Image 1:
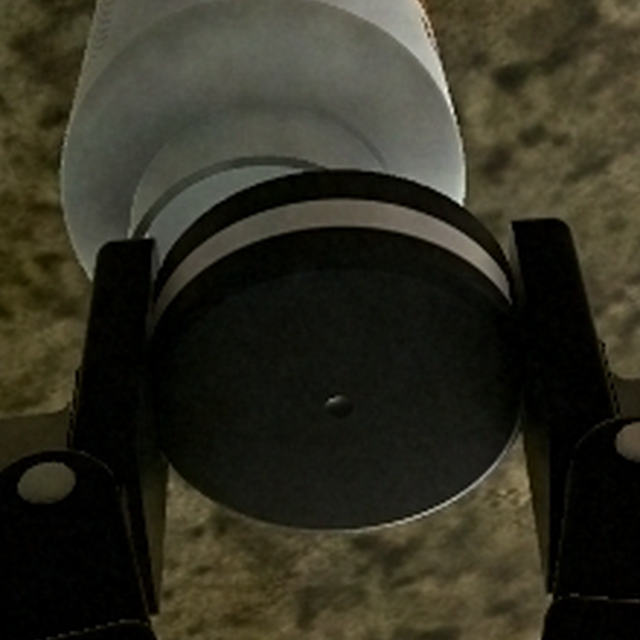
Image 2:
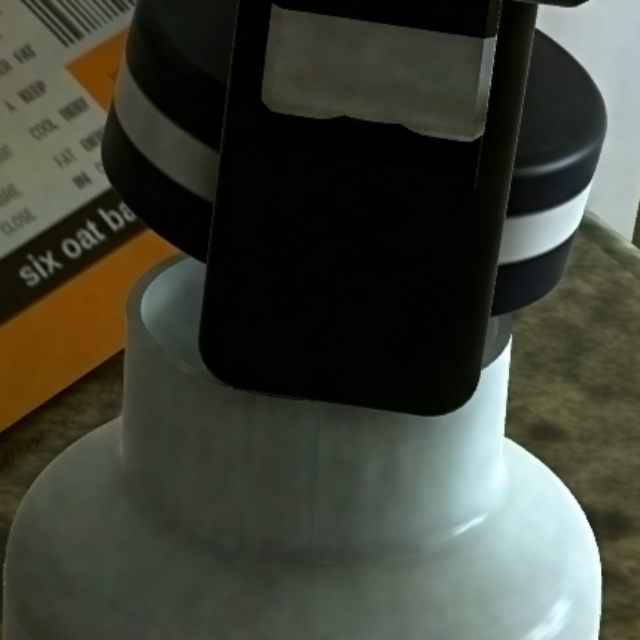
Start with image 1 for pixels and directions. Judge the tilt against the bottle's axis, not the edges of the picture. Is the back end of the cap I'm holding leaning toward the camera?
No.

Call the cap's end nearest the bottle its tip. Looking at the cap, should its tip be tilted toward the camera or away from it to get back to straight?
away

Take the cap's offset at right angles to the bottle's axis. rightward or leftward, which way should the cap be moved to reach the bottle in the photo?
leftward
